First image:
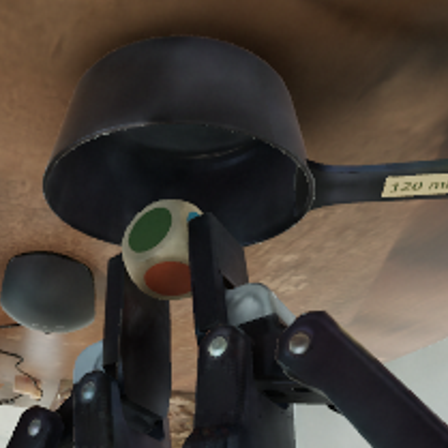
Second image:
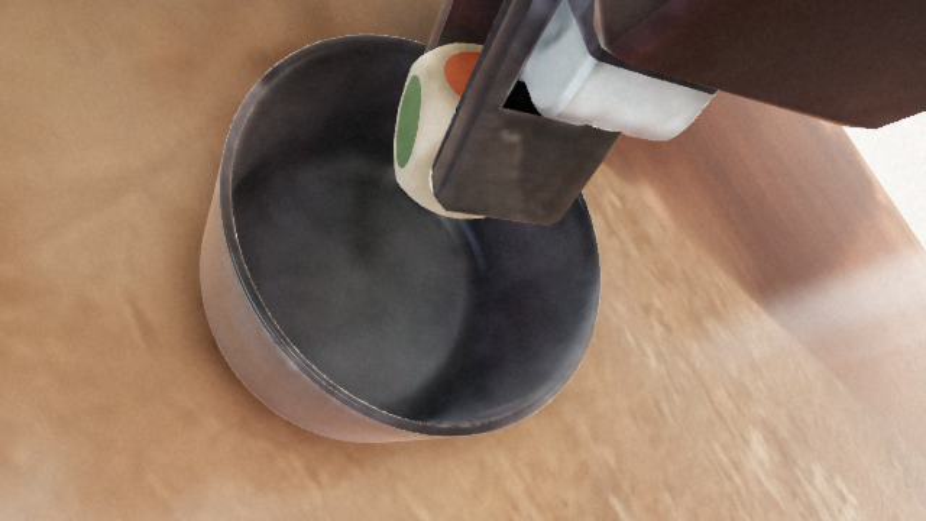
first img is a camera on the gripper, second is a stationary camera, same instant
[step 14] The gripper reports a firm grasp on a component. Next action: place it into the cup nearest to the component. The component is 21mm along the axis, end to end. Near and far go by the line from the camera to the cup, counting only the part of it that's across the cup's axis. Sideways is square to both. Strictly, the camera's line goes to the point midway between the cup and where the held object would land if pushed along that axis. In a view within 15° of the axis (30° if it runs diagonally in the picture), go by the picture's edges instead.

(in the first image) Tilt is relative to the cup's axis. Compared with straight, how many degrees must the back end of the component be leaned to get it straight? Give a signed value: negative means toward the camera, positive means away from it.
+18°
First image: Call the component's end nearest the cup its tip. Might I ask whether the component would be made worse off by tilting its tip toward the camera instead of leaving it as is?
No
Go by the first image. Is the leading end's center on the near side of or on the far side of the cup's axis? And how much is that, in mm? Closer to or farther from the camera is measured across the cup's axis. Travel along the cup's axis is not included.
Near side, 4 mm
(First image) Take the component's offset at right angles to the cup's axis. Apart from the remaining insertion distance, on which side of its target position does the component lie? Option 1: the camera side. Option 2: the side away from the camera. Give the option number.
1
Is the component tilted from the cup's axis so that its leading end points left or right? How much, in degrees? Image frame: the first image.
Left, 1°
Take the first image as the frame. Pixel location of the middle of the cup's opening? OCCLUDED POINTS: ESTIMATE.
(177,200)
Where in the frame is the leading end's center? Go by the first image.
(171,223)
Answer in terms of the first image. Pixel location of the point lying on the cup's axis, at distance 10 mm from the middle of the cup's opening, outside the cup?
(176,228)
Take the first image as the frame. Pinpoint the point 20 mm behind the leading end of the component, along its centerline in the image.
(171,275)
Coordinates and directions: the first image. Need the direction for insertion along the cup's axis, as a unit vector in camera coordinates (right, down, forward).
[0.06, -0.85, 0.52]
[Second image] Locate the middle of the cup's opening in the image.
(440,213)
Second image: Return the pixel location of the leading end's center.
(449,176)
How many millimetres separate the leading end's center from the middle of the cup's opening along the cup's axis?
10 mm
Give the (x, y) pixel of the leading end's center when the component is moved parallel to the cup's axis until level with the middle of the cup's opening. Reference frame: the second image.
(421,202)
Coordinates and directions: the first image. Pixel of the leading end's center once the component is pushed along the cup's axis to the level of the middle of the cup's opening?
(173,193)
